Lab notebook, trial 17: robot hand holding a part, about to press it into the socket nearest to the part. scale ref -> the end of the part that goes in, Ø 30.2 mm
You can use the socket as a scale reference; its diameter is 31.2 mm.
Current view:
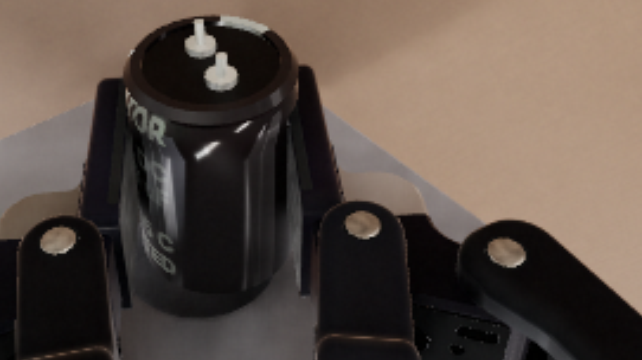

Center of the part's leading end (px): (218, 235)
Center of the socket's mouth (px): (199, 253)
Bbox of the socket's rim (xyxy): [122, 198, 277, 318]
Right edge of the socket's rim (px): (277, 250)
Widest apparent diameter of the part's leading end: 150 px
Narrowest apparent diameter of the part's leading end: 114 px
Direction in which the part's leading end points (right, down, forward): [0.02, 0.82, 0.58]
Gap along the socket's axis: 2.6 mm
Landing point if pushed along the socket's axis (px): (219, 244)
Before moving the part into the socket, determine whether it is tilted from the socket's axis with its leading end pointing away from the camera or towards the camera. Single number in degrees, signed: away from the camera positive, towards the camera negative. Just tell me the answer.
+1
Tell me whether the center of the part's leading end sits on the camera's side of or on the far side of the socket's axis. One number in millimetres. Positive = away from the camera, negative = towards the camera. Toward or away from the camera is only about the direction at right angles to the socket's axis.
+2.2
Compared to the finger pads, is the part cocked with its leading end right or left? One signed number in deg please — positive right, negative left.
0
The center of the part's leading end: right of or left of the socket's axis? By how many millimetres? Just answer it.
3.9 mm right
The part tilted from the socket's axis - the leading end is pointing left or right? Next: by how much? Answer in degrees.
1° right
